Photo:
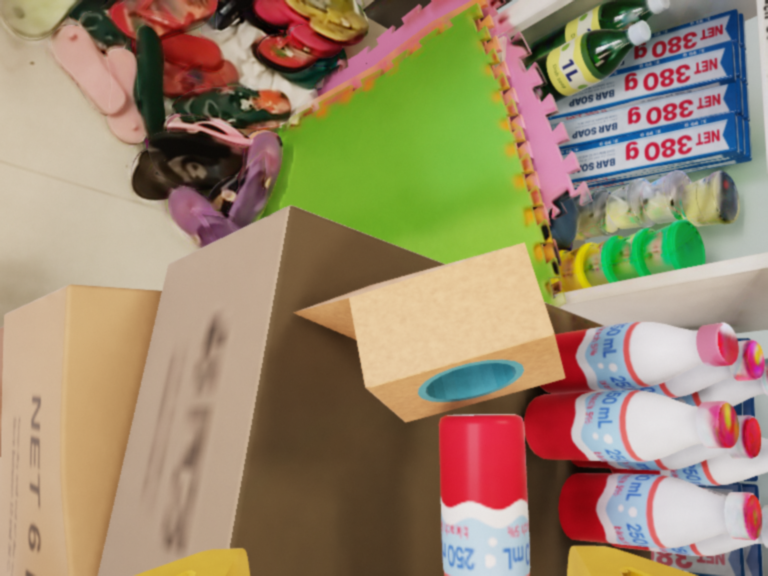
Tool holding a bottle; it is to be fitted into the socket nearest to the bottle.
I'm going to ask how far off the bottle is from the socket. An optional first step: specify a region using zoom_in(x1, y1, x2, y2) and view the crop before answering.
zoom_in(270, 236, 610, 576)
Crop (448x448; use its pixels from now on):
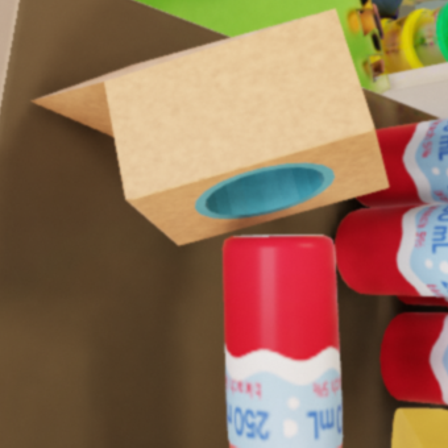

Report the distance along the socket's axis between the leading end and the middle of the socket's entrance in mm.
9.7 mm

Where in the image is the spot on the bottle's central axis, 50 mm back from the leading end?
(282, 361)

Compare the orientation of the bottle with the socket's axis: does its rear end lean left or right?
left

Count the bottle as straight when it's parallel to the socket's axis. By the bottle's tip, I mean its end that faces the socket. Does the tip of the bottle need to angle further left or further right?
Further left

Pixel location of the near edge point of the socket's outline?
(259, 172)

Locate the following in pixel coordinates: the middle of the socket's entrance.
(264, 192)

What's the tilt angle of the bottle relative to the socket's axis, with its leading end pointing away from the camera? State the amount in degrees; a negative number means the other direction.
-17

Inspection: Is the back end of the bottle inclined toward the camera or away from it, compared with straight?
The back end is inclined 17° away from the camera.

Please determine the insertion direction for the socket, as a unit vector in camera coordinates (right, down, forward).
[-0.18, -0.87, 0.46]

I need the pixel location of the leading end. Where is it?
(277, 235)

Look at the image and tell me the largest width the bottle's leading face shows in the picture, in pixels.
106 px

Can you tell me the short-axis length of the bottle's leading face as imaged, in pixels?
2 px

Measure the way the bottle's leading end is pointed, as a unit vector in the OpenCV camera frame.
[-0.01, -0.99, 0.16]

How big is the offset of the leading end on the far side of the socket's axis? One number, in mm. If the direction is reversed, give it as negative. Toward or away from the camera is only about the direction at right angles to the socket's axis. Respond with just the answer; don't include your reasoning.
28.7

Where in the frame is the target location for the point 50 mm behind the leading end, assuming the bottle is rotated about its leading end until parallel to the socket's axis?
(309, 358)

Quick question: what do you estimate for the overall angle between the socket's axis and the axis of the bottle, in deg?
21 degrees
